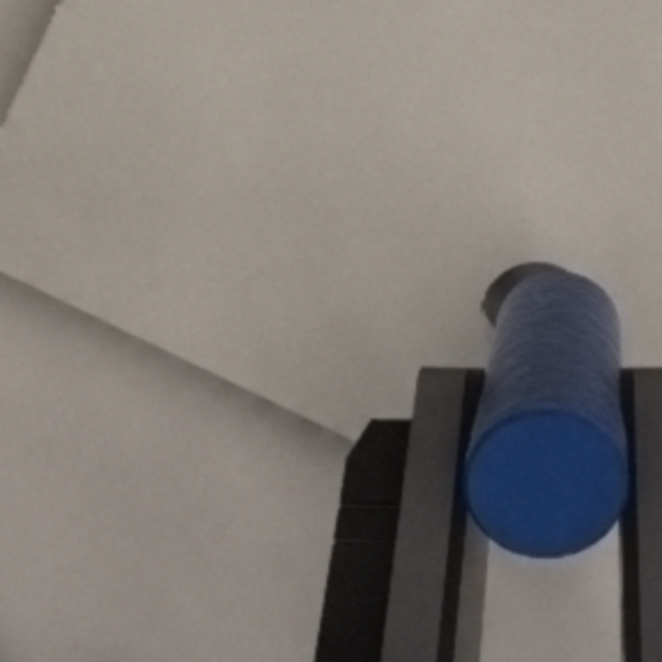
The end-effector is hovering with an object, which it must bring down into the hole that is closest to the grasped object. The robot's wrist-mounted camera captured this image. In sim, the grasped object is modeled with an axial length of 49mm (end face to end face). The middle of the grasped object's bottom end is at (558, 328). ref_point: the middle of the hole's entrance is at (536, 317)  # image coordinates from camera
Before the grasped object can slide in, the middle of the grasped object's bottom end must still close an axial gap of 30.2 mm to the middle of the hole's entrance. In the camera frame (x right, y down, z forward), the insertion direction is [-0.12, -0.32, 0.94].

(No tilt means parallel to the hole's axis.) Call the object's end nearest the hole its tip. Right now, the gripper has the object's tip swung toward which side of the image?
Right

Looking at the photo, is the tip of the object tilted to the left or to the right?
To the right.

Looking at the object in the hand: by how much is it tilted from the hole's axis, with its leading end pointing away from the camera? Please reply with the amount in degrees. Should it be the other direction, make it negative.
0

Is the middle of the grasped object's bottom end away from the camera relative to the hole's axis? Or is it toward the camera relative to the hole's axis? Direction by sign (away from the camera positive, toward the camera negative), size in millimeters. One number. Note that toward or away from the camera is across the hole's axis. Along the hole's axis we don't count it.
-7.3

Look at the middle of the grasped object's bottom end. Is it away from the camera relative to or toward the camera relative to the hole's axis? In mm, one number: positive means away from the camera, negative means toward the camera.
-7.3
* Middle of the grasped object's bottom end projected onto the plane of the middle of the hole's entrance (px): (548, 268)
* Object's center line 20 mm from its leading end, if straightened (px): (567, 380)
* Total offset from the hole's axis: 7.8 mm
